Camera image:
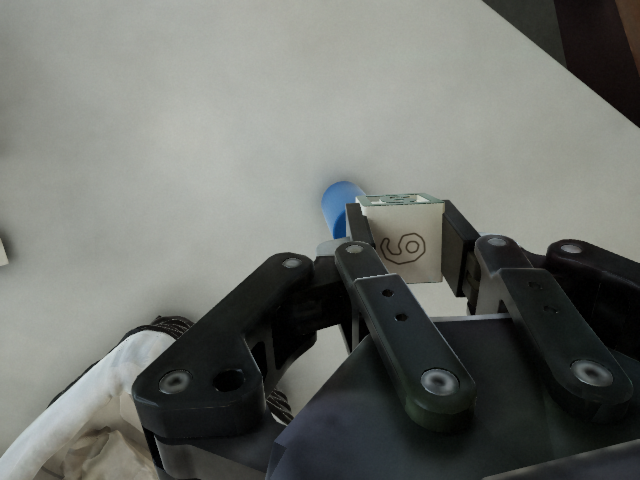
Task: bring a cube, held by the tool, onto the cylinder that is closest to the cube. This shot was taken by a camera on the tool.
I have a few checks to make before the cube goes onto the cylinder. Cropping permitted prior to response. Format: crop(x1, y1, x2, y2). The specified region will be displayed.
crop(250, 110, 450, 310)
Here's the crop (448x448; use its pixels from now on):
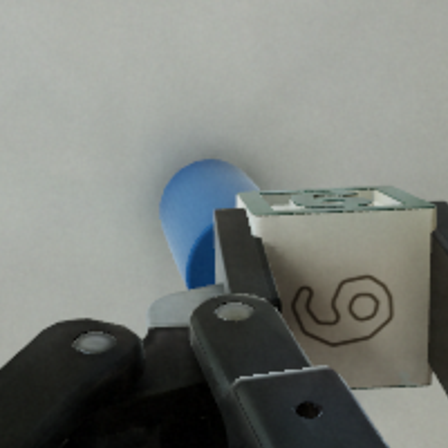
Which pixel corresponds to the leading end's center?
(313,265)
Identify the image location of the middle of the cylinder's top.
(248,272)
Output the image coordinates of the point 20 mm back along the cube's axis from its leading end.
(333,289)
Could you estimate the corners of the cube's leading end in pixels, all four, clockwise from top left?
(235,191), (391,184), (388,337), (238,343)
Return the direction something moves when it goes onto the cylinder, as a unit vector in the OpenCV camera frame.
[-0.11, -0.33, 0.94]
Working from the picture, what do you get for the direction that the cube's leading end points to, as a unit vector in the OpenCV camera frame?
[-0.01, -0.23, 0.97]
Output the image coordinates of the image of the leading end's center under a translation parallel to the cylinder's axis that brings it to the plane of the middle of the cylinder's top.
(275,221)
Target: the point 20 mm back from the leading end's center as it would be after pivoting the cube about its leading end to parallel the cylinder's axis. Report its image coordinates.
(343,301)
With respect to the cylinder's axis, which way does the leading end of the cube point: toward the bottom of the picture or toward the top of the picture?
Down
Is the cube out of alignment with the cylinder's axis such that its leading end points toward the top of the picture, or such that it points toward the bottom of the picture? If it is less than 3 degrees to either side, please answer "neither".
Down
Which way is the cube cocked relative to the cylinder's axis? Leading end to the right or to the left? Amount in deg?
Right, 5 degrees
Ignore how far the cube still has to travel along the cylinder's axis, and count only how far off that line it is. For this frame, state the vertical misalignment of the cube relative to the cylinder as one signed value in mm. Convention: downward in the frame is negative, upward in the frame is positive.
+11.8 mm
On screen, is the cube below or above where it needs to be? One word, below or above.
above
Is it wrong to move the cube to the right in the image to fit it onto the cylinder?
Yes
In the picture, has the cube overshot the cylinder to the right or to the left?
It has overshot to the right.
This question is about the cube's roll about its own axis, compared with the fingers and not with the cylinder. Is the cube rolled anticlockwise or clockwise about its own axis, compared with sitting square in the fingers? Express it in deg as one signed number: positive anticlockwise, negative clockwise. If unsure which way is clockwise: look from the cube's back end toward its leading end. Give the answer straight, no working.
0
